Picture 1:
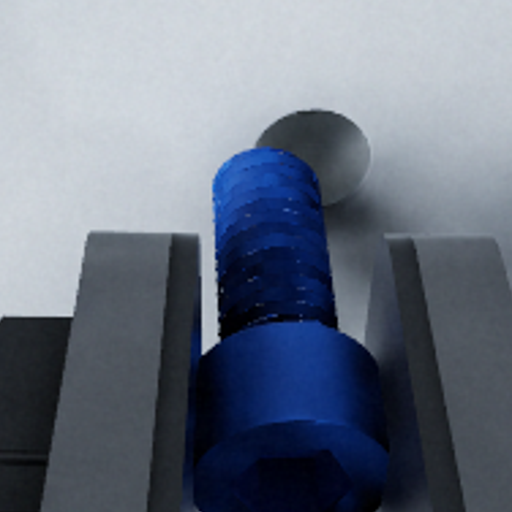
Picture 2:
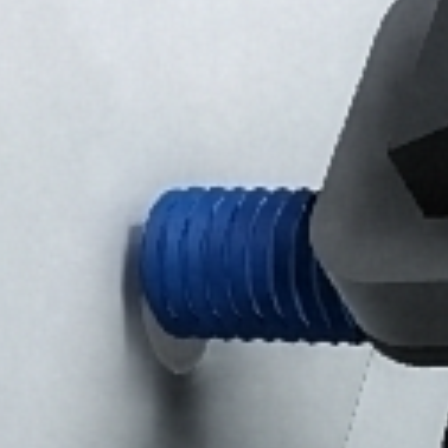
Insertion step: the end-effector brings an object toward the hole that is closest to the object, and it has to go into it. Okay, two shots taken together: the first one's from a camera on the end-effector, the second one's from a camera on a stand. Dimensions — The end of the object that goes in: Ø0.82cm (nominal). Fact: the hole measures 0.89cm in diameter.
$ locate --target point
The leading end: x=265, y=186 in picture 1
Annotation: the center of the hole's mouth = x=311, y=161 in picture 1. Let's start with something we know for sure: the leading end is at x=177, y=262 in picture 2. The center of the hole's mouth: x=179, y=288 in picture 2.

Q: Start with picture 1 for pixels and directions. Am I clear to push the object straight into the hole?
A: No. Tilt the object's tail end 4.7° nearer to the camera, pivoting on its leading end. Shift the object 3.8 mm to the right and 0.7 mm nearer to the camera. Then slide it straight in.
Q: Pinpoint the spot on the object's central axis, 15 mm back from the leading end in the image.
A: x=278, y=327
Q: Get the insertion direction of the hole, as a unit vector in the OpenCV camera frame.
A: [-0.04, -0.67, 0.74]
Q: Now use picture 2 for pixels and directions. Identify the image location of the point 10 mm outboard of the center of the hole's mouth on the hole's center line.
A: x=348, y=281
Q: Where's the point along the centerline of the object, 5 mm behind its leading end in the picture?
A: x=260, y=264
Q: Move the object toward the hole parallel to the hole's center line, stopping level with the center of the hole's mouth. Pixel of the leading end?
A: x=149, y=263
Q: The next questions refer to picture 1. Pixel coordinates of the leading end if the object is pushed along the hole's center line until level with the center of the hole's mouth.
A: x=264, y=174
